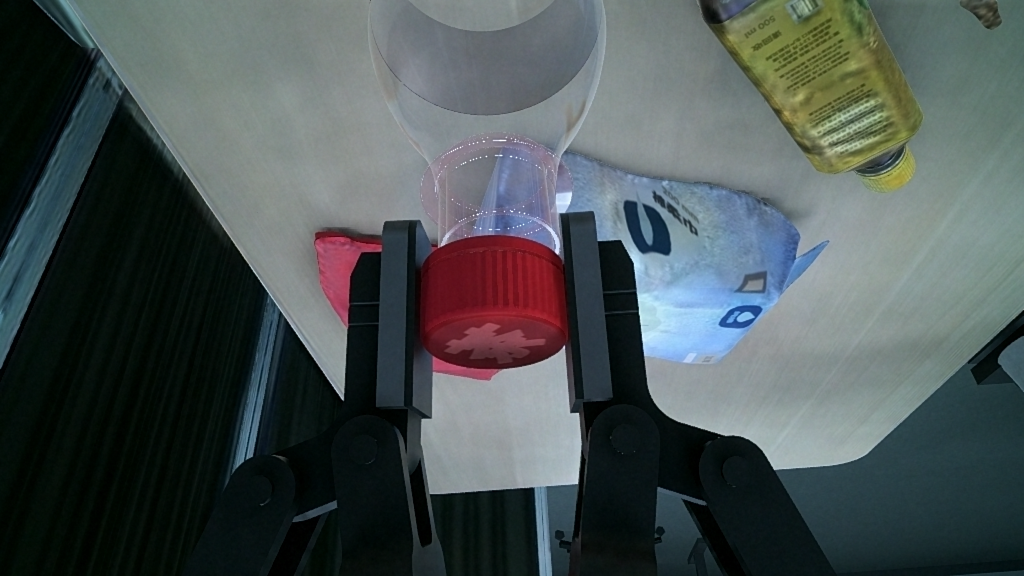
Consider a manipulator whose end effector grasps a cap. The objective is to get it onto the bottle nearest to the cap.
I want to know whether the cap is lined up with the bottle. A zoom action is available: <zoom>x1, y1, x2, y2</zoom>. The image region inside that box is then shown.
<zoom>380, 200, 600, 420</zoom>
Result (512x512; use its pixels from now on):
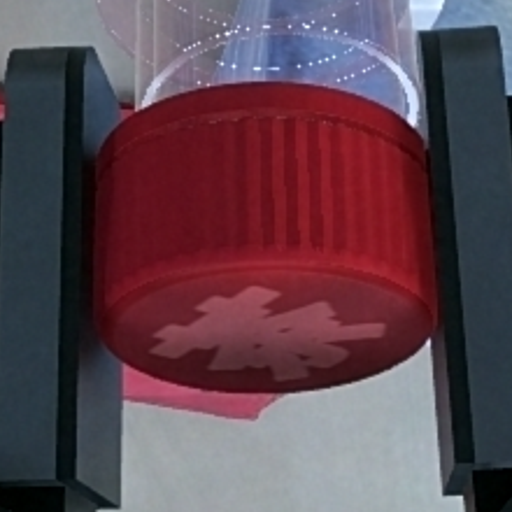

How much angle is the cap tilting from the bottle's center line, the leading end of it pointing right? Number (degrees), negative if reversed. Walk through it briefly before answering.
Leading end at x=263, y=169
10 mm back along its center line: x=265, y=271
If it were straight, that would be at x=267, y=265
The difference has a component of 2.6 px left
At about 11.79 px/mm, that's 2.6 / 11.79 = 0.2 mm
Its back end leans asin(0.2 / 10) = 1° that way, so its leading end points right
=> 1

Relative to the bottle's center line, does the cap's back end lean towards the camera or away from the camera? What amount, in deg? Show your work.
If it were straight, the cap would be seen about 55° from end-on
It's seen about 61° from end-on
Its back end leans 61 - 55 = 6° away from the camera, so its leading end points towards the camera
=> 6° away

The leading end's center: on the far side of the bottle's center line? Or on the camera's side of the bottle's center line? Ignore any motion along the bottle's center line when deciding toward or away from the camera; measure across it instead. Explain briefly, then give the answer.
Leading end at x=263, y=169, bottle at x=279, y=118
Gap along the axis ≈ 2.3 mm
Pushed straight on, it lands at x=262, y=148
Its miss has a component of 29.1 px away from the camera
Scale that way ≈ 6.79 px/mm
Offset = 29.1 / 6.79 = 4.3 mm
=> far side

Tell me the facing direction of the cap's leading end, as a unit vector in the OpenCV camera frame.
[-0.03, -0.88, 0.47]

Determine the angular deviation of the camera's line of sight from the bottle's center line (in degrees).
53
